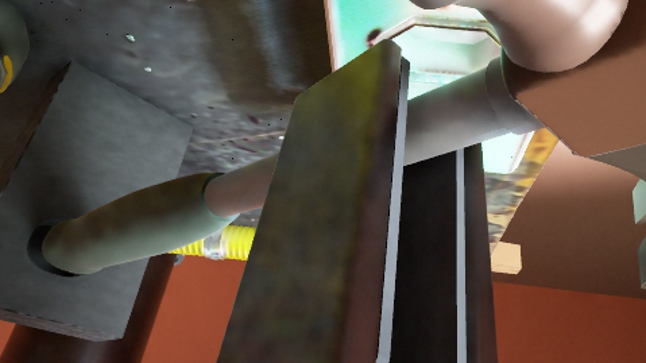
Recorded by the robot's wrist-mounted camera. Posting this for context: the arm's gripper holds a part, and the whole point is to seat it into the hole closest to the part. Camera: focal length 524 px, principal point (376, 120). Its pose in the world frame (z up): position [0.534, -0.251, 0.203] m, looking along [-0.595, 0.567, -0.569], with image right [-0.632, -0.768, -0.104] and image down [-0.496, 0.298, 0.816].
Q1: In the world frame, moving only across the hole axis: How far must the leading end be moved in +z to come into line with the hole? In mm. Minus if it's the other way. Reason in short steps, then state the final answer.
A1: Move down in the image ≈ -1.5 mm, along [-0.67, 0.00, 0.75]
Move away from the camera ≈ 0.1 mm, along [-0.75, 0.00, -0.67]
z: -1.5 × 0.75 + 0.1 × -0.67 = -1.2 mm
Answer: -1.2
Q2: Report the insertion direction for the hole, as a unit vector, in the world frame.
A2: [0.00, 1.00, 0.00]
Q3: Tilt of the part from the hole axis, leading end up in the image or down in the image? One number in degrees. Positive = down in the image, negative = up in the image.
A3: 0
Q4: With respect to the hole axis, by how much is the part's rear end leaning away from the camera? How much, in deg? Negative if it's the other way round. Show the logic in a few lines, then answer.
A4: If it were straight, the part would be seen about 23° from end-on
It's seen about 17° from end-on
Its rear end leans 23 - 17 = 6° toward the camera, so its leading end points away from the camera
Answer: -6
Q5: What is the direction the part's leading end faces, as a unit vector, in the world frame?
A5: [-0.08, 0.99, -0.09]
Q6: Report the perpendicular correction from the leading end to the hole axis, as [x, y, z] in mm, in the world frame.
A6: [0.9, 0.0, -1.2]
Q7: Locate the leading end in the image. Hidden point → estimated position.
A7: (75, 248)
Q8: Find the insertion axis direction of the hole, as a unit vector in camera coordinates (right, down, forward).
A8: [-0.77, 0.30, 0.57]
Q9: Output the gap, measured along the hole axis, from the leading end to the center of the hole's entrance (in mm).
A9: 8.9 mm
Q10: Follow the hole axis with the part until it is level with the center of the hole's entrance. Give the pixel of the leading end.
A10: (66, 251)
